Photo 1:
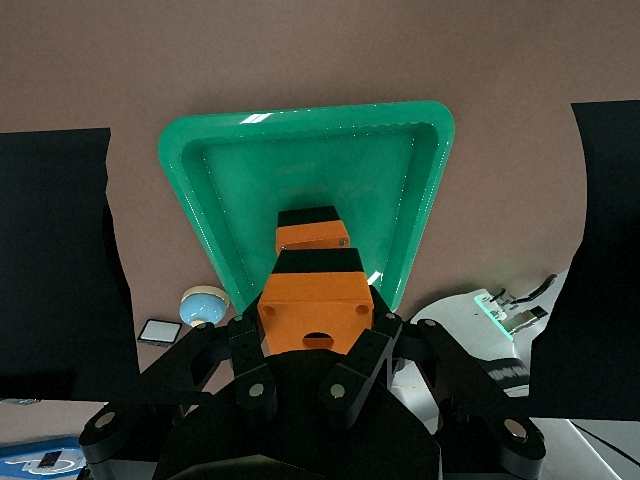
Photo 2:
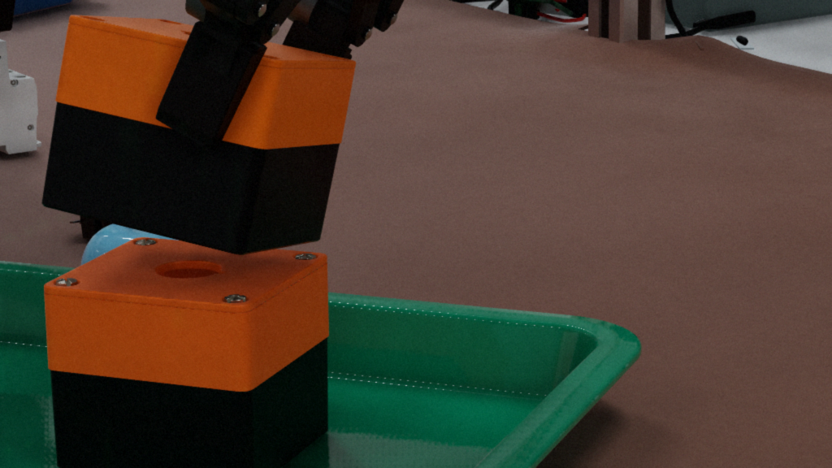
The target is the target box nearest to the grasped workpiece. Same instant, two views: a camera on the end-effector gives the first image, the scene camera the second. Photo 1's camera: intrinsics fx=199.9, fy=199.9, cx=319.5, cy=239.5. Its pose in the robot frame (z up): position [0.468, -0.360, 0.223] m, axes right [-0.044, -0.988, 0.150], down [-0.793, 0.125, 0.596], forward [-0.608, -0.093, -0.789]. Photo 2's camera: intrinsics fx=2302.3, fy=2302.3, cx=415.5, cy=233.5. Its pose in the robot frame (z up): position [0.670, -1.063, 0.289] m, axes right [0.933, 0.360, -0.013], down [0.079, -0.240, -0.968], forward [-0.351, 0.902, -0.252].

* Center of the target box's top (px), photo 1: [315, 269]
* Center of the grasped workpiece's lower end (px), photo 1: [320, 281]
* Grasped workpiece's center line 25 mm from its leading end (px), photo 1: [320, 300]
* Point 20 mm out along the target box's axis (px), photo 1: [318, 284]
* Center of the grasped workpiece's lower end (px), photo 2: [183, 223]
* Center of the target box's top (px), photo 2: [188, 268]
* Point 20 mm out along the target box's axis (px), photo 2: [186, 213]
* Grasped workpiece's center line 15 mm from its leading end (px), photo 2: [191, 181]
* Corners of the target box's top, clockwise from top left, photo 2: [38, 285], [136, 235], [331, 252], [246, 306]
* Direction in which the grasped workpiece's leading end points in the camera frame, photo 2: [-0.19, 0.97, 0.14]
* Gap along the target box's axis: 17.0 mm
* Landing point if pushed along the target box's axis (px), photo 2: [185, 271]
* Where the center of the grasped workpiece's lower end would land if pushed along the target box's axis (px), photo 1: [318, 269]
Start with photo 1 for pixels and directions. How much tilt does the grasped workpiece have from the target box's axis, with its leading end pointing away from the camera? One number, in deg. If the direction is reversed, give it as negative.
9
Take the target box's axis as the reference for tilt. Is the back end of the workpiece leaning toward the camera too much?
Yes
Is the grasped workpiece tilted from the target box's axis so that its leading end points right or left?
Right
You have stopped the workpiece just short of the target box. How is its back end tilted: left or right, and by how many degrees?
Left, 9°
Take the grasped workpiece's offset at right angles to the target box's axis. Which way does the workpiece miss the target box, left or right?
right
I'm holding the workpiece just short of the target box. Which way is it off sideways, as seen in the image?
Right.
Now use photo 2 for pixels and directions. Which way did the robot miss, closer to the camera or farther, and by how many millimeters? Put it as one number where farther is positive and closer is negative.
-3.0 mm
